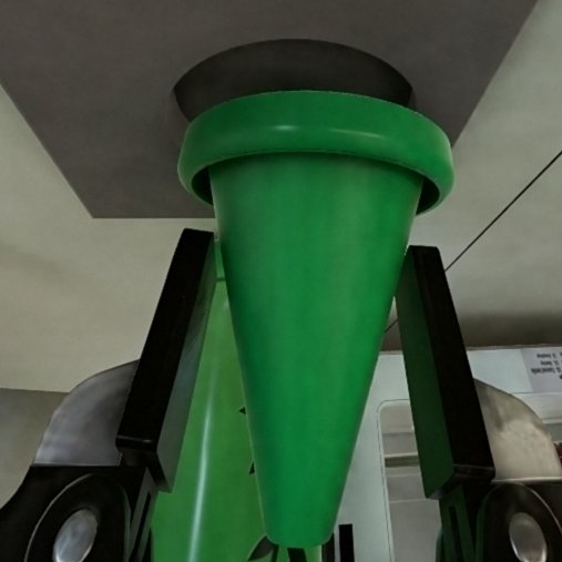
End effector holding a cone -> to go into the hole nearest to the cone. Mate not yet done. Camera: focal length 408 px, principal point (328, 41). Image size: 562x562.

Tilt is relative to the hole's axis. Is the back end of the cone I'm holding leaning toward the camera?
No.
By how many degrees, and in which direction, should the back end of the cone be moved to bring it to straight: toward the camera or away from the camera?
9.7°, toward the camera
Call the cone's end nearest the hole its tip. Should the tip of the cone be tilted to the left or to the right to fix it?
The tip should be tilted to the left.
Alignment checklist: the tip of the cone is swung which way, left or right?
right
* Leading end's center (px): (317, 153)
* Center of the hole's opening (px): (295, 128)
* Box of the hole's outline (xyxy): [165, 38, 419, 187]
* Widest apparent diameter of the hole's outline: 254 px
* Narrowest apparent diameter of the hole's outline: 149 px
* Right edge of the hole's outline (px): (417, 126)
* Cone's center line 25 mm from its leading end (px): (312, 256)
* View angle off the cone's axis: 68.8 deg
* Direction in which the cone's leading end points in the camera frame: [0.03, -0.80, 0.60]
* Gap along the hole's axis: 8.2 mm
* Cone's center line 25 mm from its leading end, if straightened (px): (320, 251)
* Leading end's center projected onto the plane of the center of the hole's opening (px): (316, 128)
